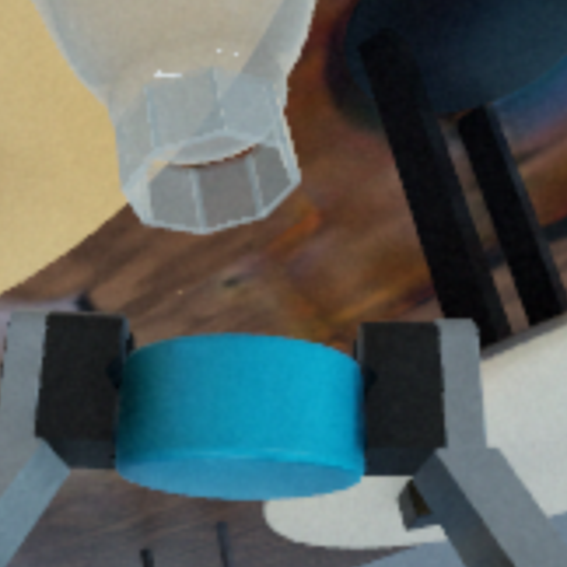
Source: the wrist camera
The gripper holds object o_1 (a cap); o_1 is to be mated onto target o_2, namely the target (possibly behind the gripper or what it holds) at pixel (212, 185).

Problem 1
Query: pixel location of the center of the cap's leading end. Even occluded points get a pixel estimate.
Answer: (242, 369)
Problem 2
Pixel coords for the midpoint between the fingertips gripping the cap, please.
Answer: (243, 324)
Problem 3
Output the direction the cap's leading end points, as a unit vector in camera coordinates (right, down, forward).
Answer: [0.01, -0.83, 0.56]
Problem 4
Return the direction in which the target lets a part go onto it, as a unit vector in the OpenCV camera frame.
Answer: [-0.20, -0.75, 0.63]
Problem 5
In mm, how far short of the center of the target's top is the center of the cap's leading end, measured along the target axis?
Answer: 26 mm
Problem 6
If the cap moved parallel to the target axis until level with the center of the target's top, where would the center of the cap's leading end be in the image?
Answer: (211, 202)
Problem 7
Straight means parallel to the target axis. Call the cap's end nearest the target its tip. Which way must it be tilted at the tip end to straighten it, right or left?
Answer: left
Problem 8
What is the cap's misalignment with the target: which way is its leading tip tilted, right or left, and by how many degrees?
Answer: Right, 12 degrees
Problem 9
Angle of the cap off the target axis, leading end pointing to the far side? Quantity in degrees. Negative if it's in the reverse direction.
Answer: -5
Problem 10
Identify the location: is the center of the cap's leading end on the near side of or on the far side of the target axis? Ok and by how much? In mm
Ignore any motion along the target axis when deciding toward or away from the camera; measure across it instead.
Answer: far side, 4 mm
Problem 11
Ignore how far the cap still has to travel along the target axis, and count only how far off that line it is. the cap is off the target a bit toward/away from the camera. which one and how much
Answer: away, 4 mm
